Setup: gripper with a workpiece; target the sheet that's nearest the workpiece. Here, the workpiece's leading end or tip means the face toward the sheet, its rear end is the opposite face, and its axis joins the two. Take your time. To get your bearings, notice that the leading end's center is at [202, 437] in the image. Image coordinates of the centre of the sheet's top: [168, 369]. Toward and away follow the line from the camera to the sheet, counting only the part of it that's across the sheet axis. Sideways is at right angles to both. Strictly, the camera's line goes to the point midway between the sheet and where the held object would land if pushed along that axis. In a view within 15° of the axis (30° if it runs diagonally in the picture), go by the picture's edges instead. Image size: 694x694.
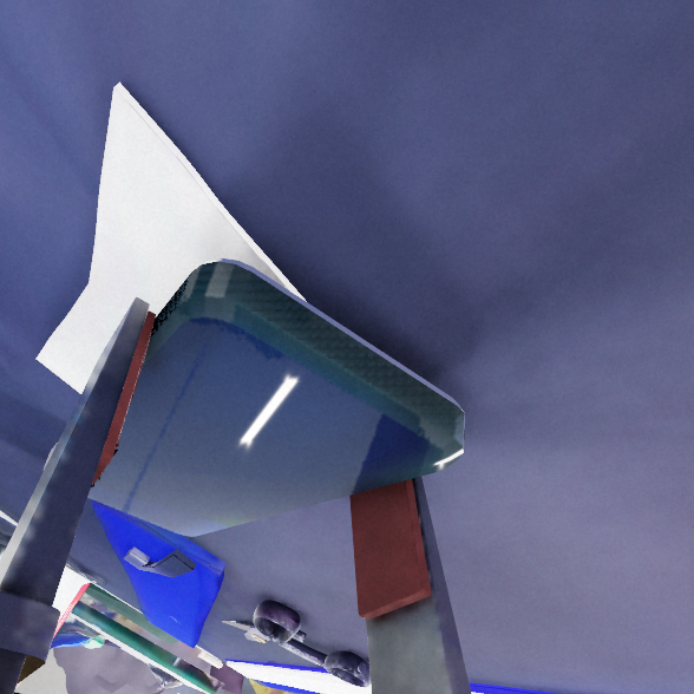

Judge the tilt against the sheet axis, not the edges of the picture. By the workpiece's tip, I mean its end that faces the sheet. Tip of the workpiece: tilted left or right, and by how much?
Left by 13°
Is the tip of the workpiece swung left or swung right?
It's swung left.
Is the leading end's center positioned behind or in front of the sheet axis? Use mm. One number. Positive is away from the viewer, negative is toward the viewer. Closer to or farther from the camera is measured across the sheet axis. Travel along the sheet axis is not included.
-14.6
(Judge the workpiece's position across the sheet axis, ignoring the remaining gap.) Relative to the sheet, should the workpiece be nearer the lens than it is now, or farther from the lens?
Farther
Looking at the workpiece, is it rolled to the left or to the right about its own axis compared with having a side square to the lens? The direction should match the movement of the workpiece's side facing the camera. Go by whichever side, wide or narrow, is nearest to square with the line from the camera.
right
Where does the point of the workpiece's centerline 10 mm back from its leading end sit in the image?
[194, 462]
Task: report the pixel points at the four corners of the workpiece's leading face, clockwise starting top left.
[216, 239], [481, 413], [197, 512], [50, 450]
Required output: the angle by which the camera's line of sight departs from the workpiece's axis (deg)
66 deg
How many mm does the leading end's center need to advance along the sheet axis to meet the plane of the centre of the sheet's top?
21.9 mm
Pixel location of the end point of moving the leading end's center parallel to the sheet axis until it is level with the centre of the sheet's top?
[232, 391]
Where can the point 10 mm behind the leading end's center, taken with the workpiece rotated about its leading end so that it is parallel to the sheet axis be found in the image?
[188, 460]
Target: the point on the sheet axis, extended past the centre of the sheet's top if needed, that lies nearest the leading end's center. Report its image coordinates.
[137, 412]
